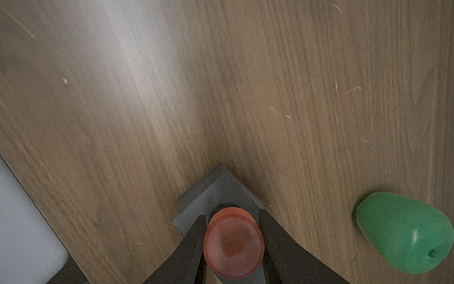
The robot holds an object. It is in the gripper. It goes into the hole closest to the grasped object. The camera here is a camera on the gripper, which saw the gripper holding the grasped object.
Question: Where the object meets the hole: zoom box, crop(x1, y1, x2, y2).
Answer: crop(180, 164, 300, 284)
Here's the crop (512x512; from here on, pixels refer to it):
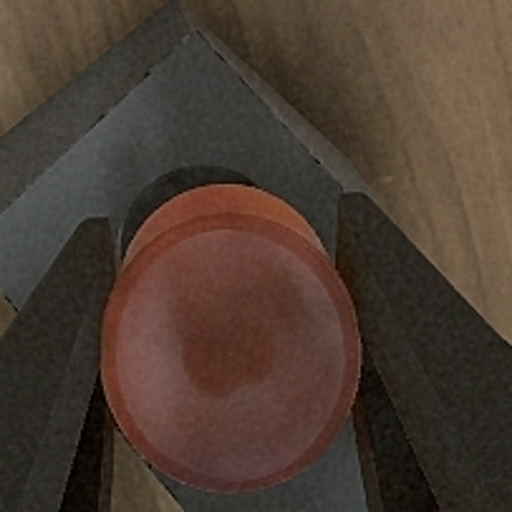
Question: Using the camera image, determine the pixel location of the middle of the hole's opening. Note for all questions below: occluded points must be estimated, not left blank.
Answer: x=203, y=256
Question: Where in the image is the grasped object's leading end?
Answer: x=226, y=295
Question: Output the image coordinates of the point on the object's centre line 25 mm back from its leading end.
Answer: x=230, y=352
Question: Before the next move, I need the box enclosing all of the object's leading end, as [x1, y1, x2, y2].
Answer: [117, 183, 334, 412]
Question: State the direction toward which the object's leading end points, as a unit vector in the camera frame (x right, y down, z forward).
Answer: [0.01, 0.18, 0.98]
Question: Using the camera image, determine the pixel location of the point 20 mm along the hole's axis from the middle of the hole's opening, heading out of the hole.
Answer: x=204, y=278
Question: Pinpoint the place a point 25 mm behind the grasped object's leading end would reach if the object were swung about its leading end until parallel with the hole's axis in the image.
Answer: x=233, y=344
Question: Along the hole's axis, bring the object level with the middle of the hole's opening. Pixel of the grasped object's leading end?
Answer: x=219, y=254
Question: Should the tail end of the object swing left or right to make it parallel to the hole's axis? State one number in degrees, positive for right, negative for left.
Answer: +1
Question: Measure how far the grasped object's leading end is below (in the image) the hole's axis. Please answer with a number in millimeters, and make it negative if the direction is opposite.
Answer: 0
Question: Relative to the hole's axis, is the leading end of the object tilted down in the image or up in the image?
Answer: Up
